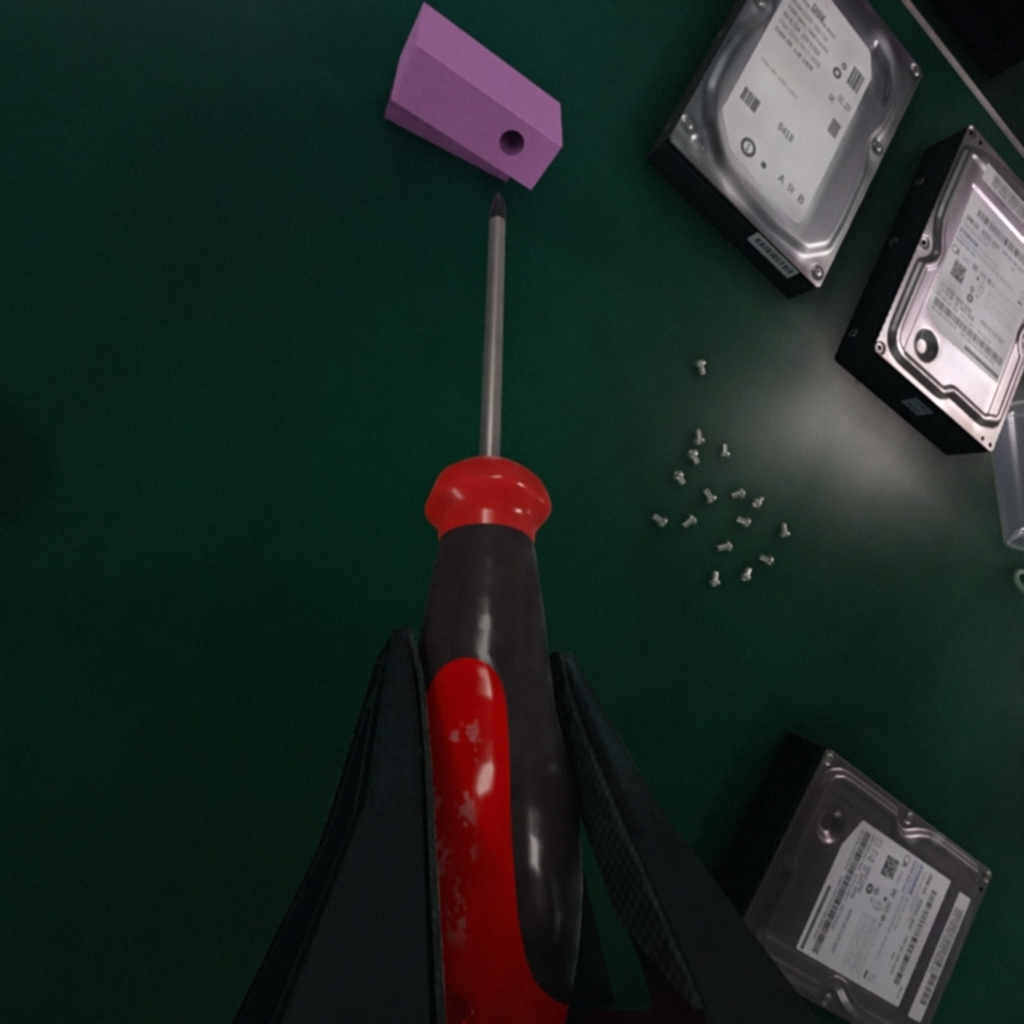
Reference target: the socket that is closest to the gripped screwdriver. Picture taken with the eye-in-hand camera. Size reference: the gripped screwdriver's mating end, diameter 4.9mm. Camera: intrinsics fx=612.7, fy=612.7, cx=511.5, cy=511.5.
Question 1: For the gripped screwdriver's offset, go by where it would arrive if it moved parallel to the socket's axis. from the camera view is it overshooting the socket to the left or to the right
to the left
